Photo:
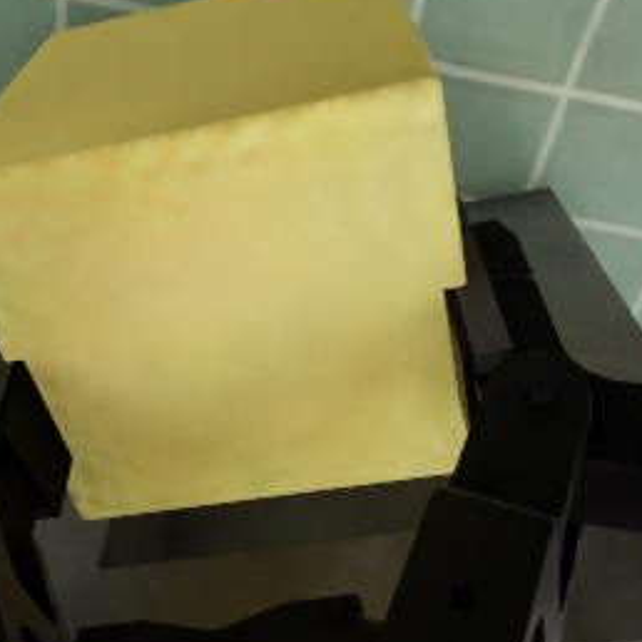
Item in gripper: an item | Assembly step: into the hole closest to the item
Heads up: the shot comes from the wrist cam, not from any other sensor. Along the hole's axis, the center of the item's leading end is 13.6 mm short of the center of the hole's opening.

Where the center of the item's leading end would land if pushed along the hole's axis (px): (295, 416)
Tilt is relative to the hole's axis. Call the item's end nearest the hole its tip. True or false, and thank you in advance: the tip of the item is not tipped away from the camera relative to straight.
False
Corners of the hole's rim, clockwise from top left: (157, 345), (439, 299), (500, 520), (96, 570)
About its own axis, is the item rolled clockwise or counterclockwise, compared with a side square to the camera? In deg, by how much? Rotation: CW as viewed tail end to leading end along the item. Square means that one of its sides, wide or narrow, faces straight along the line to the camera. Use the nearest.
11° clockwise
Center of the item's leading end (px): (281, 367)
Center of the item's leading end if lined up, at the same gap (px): (280, 365)
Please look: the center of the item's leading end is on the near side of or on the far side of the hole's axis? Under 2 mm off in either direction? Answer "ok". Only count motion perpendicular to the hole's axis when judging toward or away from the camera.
ok
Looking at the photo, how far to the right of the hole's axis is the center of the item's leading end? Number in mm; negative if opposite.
0
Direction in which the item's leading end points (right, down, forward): [0.21, 0.84, 0.49]
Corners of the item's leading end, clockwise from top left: (142, 298), (430, 250), (491, 471), (81, 524)
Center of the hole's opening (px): (293, 414)
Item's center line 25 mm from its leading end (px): (255, 269)
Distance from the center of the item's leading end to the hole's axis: 1 mm
